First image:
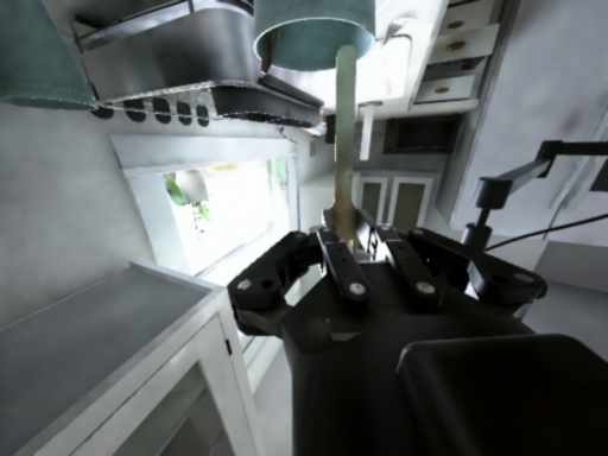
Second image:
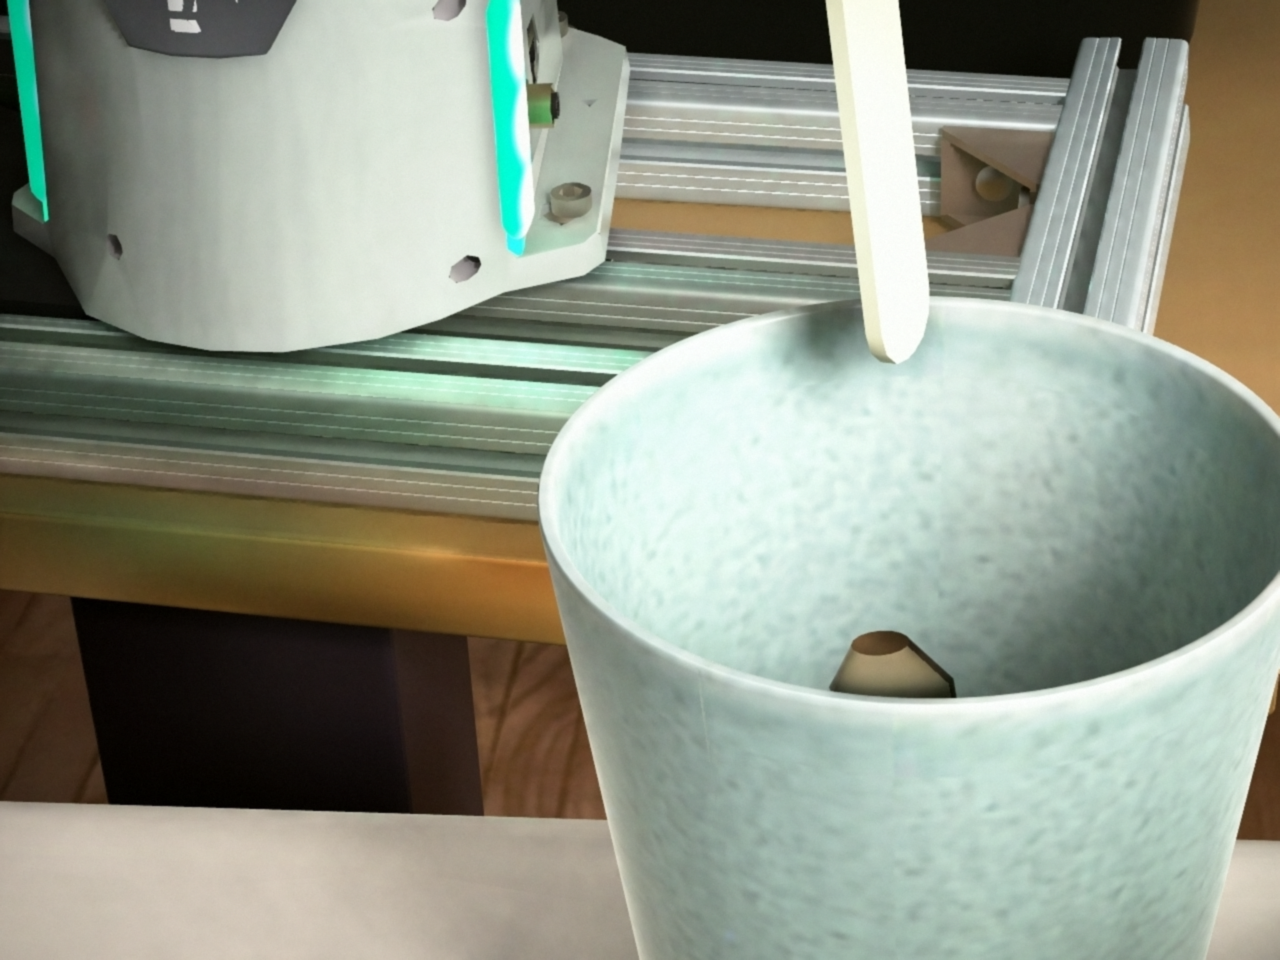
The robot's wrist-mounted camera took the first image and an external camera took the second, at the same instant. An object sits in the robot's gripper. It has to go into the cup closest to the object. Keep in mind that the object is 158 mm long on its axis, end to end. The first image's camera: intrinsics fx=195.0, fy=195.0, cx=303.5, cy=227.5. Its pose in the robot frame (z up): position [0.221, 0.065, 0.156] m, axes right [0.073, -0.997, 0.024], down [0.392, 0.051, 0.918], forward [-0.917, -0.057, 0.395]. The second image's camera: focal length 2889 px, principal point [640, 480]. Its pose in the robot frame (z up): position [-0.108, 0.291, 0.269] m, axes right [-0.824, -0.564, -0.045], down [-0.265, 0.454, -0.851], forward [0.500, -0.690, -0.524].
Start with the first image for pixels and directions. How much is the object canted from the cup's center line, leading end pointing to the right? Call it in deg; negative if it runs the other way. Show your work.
Leading end at [346, 45]
50 mm back along its center line: [344, 124]
If it were straight, that would be at [342, 126]
The difference has a component of 1.5 px to the right
At about 1.29 px/mm, that's 1.5 / 1.29 = 1.2 mm
Its rear end leans asin(1.2 / 50) = 1° that way, so its leading end points to the left
So: -1

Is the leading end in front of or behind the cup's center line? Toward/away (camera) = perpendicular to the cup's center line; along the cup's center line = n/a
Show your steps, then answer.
The first image: leading end at [346, 45], cup at [313, 51]
The second image: leading end at [902, 354], cup at [922, 478]
Let g be the gap along the axis, d the offset away from the first image's camera, and s the offset to the right in the first image
s ≈ 23.9 mm
In the first image it looks -2.3 mm out along the axis: 0.95 g + 0.32 d - 0.02 s = -2.3
In the second image it looks -2.5 mm across the axis (right is positive): 0.95 d + 0.32 s = -2.5
Solving: g = 1.7 mm, d = -10.7 mm
So: in front

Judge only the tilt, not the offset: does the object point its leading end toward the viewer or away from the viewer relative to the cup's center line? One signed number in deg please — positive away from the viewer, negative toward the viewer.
7

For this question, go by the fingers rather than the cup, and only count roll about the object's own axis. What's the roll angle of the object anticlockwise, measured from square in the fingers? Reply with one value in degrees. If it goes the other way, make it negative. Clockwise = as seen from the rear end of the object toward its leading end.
1

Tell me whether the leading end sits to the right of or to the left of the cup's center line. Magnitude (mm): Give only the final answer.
right, 23.9 mm

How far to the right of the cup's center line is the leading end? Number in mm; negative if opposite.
23.9
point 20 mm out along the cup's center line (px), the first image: [313, 83]
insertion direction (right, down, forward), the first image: [-0.02, -0.92, -0.39]
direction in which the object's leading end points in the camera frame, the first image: [-0.03, -0.96, -0.28]
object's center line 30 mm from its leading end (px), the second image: [877, 127]
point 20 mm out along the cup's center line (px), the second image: [923, 326]
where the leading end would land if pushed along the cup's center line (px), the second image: [902, 367]
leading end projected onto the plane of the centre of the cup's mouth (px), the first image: [346, 42]

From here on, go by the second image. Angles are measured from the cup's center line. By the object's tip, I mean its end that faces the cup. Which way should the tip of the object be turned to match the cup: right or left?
Left

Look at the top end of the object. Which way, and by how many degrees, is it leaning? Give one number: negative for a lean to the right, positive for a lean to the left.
+6°

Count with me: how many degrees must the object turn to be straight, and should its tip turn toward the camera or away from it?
3 degrees, away from the camera.
